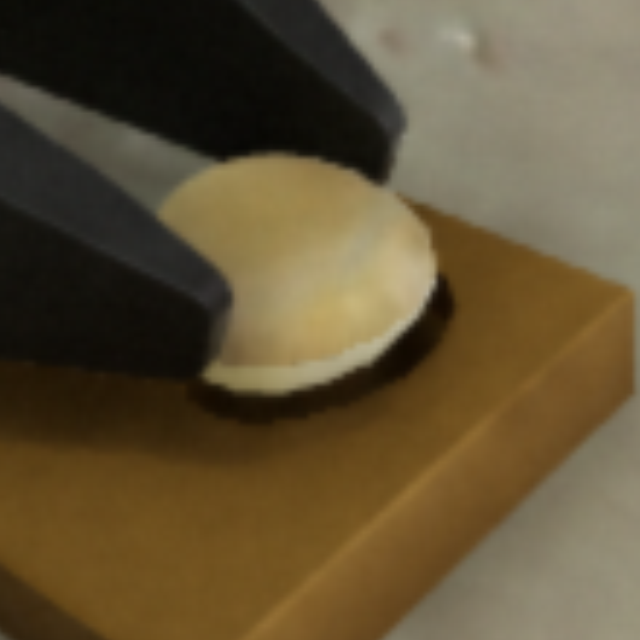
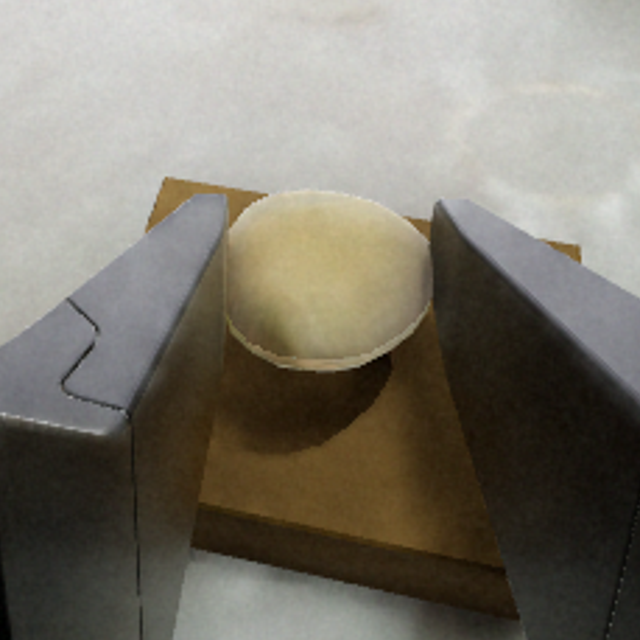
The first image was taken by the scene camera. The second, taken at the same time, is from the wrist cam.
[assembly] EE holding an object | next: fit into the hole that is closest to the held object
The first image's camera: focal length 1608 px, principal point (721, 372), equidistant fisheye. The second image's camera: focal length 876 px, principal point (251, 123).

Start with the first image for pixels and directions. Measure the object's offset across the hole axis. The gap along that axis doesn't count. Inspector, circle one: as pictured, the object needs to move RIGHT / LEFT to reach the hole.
Right
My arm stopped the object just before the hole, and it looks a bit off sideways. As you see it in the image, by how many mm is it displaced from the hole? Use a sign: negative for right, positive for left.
+1.1 mm
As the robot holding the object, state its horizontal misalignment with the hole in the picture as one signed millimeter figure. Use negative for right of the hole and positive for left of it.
+1.1 mm
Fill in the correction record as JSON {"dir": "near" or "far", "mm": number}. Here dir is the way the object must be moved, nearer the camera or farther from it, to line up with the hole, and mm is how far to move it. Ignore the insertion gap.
{"dir": "far", "mm": 6.1}
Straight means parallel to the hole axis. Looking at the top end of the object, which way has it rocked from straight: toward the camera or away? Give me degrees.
Toward the camera, 5°
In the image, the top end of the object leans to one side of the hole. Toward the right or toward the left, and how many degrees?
Toward the right, 7°
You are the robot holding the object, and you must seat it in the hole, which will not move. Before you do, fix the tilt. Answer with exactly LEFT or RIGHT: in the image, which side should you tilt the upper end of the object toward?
LEFT
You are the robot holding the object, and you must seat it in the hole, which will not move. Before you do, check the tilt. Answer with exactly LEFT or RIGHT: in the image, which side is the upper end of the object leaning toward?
RIGHT
